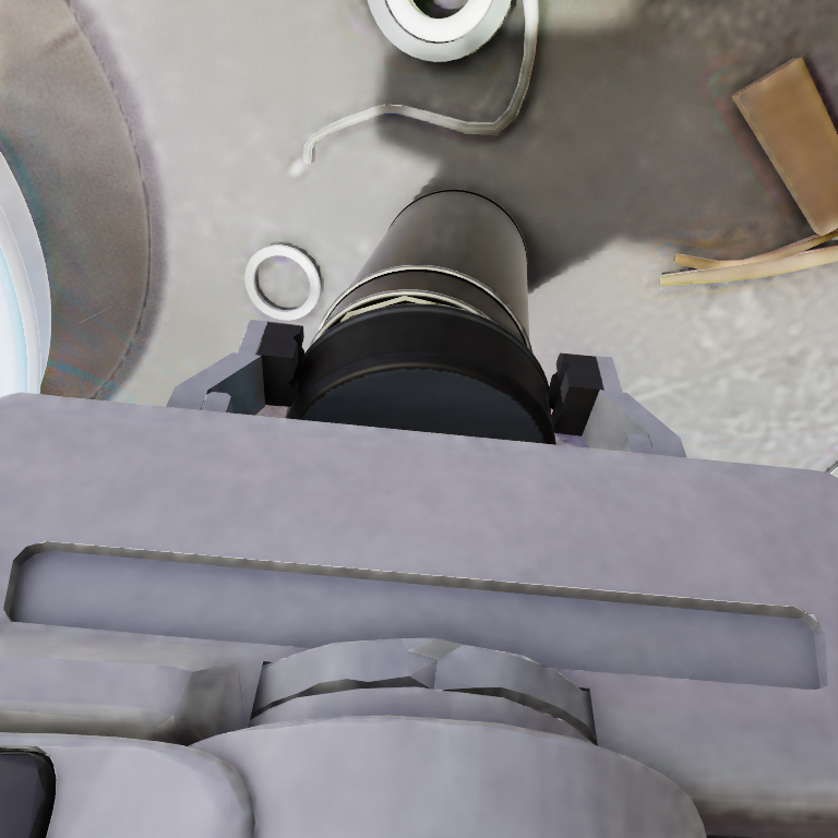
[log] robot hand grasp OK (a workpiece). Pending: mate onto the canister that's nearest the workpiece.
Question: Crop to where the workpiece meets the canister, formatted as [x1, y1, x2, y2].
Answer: [170, 210, 600, 640]
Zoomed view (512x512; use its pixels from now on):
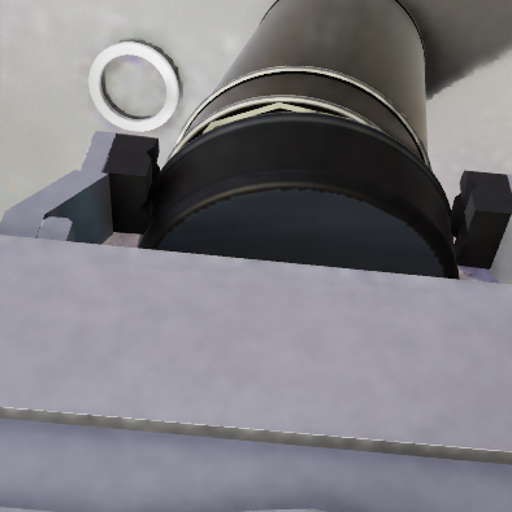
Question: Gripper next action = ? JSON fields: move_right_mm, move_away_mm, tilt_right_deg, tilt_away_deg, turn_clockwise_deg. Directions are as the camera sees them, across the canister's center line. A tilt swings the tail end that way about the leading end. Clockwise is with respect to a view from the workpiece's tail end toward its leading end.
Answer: {"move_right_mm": -2.7, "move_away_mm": 4.8, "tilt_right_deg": -9, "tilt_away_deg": -13, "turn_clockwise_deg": 0}
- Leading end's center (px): [296, 240]
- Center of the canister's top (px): [289, 231]
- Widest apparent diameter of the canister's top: 281 px
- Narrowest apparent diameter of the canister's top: 245 px
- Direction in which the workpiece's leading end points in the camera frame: [0.02, -0.69, 0.73]
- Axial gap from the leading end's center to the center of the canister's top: 12.8 mm
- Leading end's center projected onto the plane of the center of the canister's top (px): [302, 219]
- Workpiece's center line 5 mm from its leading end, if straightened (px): [294, 249]
